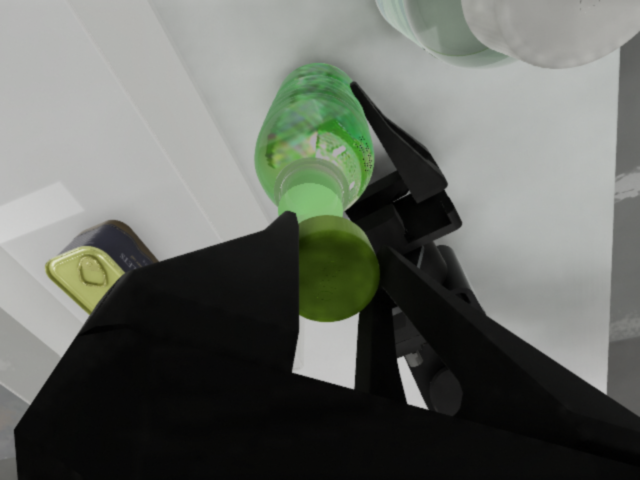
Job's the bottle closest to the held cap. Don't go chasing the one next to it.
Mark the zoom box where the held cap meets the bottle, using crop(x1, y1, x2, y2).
crop(230, 150, 440, 360)
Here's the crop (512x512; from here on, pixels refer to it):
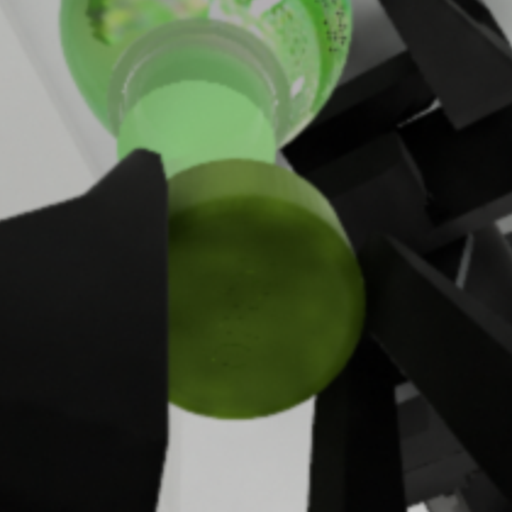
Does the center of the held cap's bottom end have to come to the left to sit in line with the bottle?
Yes
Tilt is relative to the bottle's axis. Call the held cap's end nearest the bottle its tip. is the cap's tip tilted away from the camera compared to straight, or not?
yes
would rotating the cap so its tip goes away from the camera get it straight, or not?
no
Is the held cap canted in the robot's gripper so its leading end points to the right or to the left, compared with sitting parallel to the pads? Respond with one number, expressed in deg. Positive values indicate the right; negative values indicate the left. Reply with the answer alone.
-1
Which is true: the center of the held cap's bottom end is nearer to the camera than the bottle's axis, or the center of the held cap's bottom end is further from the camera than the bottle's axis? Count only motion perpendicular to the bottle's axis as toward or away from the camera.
Nearer
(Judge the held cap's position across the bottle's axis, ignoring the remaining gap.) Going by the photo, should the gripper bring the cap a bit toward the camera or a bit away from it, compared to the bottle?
A bit away from the camera, 2.3 mm.
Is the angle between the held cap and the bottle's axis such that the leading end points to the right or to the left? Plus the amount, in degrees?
5° left
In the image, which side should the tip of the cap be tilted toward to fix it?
Right
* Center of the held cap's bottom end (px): x=233, y=268
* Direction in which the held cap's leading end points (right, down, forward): [-0.07, -0.38, 0.92]
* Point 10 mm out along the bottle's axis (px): x=193, y=186
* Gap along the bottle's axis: 32.9 mm
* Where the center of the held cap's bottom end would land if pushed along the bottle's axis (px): x=235, y=142
